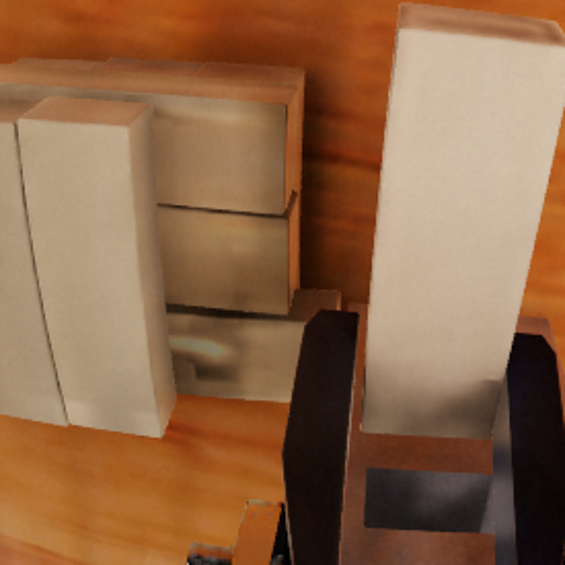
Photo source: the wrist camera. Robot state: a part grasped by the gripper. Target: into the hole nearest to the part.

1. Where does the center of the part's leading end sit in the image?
(424,410)

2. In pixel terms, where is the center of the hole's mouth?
(431,500)

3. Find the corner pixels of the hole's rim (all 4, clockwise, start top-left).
(366,467), (493,474), (501,533), (363,527)

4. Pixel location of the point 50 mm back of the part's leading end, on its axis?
(459,179)

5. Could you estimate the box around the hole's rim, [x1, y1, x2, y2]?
[363, 467, 501, 533]

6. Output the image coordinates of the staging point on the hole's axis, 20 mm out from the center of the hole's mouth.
(443,424)

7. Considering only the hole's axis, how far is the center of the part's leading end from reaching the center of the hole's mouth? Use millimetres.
13.6 mm

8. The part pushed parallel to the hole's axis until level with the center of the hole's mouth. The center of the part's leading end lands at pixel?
(417,459)

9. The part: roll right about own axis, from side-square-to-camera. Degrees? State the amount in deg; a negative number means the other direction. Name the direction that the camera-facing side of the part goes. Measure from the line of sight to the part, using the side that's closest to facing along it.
7

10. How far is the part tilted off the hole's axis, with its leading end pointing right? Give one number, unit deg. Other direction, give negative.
-1

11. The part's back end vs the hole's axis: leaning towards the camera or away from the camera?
Towards

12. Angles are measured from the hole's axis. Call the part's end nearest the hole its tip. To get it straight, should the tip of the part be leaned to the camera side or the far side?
Lean it 5° to the camera side.

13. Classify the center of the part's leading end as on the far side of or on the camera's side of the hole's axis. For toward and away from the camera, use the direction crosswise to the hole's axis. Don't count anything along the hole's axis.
Far side

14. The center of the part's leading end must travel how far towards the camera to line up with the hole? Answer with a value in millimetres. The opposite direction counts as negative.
10.7

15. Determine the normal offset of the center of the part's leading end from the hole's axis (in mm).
11.4 mm
